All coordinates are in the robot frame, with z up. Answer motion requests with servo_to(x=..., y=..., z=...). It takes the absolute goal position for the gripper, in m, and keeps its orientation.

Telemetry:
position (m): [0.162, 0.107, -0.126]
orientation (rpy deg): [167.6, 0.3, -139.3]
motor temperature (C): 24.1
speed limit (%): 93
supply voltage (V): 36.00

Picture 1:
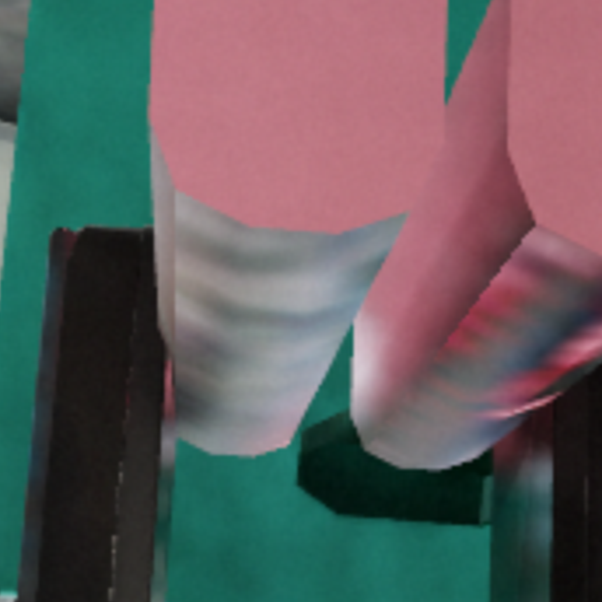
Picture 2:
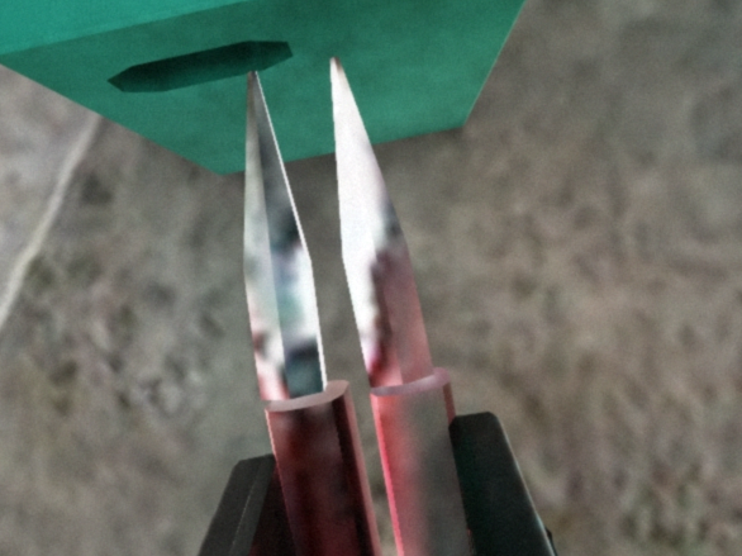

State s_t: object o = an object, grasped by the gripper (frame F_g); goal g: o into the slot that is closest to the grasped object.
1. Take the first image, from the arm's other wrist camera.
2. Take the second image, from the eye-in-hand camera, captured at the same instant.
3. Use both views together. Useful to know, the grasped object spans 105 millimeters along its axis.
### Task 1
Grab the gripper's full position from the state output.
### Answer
[0.162, 0.107, -0.126]
